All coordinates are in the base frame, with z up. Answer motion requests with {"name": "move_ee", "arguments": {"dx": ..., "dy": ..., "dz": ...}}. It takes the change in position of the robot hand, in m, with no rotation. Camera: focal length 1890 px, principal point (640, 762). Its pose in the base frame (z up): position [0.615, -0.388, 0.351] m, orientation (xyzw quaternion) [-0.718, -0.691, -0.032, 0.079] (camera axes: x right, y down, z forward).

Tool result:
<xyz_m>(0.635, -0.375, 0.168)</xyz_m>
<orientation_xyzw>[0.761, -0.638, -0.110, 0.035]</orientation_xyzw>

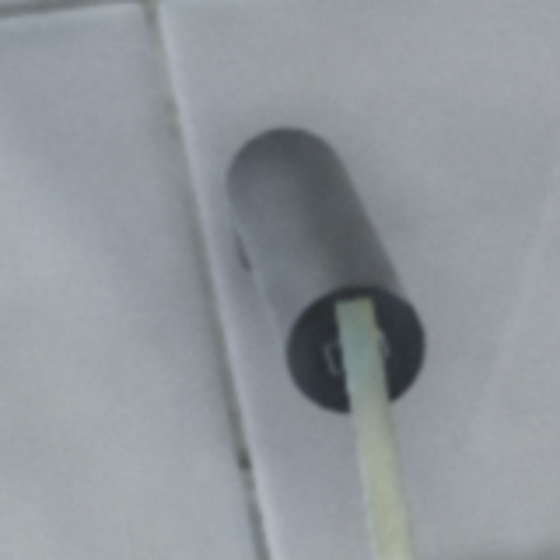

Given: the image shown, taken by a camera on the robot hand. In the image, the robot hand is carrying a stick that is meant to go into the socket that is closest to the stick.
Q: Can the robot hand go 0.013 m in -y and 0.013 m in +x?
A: {"name": "move_ee", "arguments": {"dx": 0.013, "dy": -0.013, "dz": 0.000}}
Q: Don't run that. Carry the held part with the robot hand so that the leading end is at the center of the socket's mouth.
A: {"name": "move_ee", "arguments": {"dx": 0.004, "dy": 0.000, "dz": -0.010}}
